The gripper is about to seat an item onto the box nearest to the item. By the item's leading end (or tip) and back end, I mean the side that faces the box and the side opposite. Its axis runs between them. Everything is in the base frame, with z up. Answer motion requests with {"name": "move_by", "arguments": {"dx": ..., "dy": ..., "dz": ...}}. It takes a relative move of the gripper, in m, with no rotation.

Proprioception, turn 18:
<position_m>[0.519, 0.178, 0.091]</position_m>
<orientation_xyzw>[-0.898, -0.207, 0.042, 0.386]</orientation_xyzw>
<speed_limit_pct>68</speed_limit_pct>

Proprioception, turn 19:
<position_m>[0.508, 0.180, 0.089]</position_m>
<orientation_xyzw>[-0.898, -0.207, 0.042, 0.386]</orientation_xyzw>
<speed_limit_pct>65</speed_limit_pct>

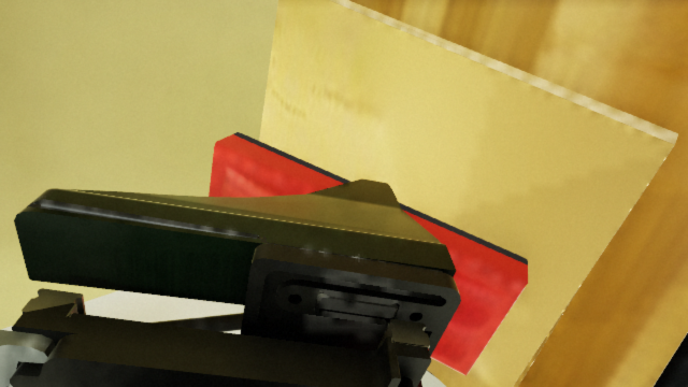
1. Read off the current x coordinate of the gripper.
0.508
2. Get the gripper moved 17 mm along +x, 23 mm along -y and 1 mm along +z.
{"name": "move_by", "arguments": {"dx": 0.017, "dy": -0.023, "dz": 0.001}}
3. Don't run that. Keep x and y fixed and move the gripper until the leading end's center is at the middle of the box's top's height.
{"name": "move_by", "arguments": {"dx": 0.000, "dy": 0.000, "dz": -0.042}}
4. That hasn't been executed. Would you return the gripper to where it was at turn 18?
{"name": "move_by", "arguments": {"dx": 0.011, "dy": -0.002, "dz": 0.002}}
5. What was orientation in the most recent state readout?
[-0.898, -0.207, 0.042, 0.386]
